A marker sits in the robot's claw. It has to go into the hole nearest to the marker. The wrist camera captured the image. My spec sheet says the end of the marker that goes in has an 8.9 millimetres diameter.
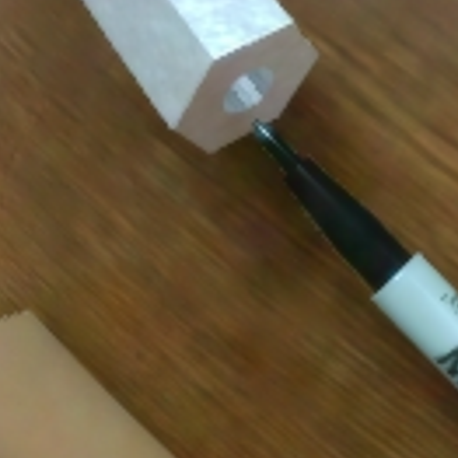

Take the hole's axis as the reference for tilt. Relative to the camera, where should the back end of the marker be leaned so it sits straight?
Toward the camera
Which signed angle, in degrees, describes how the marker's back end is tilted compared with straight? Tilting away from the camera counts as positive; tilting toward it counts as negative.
+17°
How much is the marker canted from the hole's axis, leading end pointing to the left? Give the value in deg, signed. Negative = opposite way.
+3
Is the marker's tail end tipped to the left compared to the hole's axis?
No
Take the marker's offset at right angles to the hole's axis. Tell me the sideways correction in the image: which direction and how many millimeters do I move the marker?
Right, 2.4 mm
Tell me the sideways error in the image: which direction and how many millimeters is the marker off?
Left, 2.4 mm
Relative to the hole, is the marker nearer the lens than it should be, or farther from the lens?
Nearer
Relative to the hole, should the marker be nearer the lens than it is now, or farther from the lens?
Farther
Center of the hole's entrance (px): (248, 90)
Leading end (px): (253, 120)
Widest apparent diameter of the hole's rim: 61 px
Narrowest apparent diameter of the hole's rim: 29 px
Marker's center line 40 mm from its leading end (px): (415, 297)
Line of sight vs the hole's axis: 61°
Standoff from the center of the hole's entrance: 6.5 mm
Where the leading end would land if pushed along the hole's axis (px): (232, 93)
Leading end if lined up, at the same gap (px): (269, 117)
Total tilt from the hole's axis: 17°
